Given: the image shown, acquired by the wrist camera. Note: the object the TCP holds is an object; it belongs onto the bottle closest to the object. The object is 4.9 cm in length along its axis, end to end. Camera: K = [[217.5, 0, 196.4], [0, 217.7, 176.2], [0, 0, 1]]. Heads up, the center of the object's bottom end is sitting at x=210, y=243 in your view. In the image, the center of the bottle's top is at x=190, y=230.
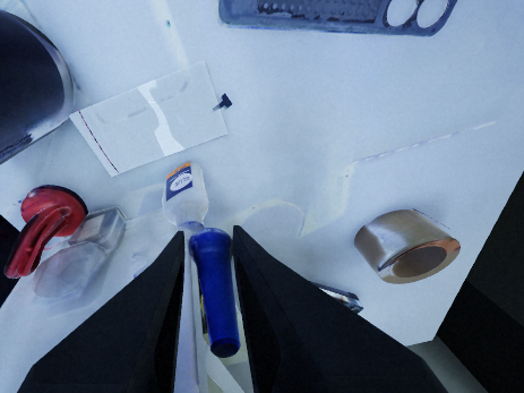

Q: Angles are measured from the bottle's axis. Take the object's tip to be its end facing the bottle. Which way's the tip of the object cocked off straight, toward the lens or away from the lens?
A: Away
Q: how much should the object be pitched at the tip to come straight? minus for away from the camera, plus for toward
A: +7°
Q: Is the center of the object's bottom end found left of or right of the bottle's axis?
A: right
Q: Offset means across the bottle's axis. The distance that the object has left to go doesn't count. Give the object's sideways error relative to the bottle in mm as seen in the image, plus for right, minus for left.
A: +10.1 mm
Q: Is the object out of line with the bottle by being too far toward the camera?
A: Yes
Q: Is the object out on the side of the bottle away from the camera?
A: No
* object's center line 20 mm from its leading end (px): x=215, y=275
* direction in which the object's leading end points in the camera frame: [-0.05, -0.42, 0.91]
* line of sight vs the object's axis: 42 degrees
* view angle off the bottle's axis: 45 degrees
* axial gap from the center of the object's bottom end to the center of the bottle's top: 25.4 mm
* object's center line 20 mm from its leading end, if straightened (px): x=216, y=279
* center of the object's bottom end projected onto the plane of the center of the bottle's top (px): x=204, y=211
